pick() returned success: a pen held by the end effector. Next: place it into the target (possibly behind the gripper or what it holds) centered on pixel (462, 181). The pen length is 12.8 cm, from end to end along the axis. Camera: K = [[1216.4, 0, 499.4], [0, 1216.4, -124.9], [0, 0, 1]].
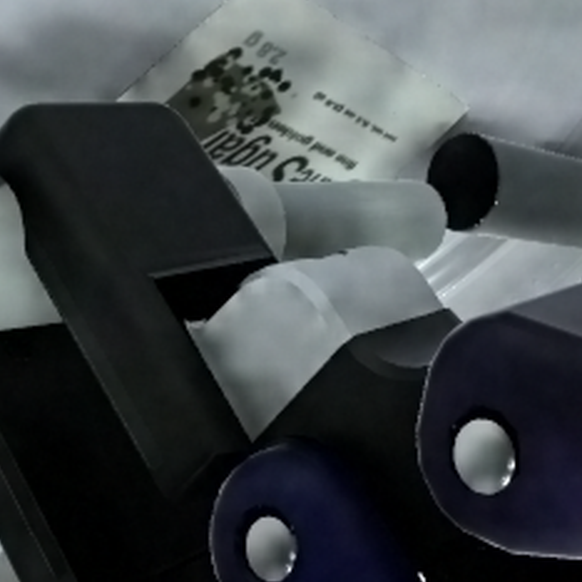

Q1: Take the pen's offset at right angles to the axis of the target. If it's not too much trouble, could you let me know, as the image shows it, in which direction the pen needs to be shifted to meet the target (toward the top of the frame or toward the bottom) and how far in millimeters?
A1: Toward the top of the frame, 6 mm
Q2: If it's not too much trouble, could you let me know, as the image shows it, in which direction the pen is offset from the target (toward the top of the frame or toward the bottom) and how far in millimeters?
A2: Toward the bottom of the frame, 6 mm
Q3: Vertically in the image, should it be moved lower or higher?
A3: Higher
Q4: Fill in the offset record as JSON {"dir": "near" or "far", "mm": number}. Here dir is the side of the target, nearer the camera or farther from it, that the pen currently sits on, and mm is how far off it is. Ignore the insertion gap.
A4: {"dir": "near", "mm": 3}
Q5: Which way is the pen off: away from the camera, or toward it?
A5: toward
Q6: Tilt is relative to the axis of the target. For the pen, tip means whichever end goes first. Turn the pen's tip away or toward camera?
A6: toward
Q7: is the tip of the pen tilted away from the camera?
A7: yes
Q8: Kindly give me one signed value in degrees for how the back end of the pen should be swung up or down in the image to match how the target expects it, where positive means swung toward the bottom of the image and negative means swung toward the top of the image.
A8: -6°
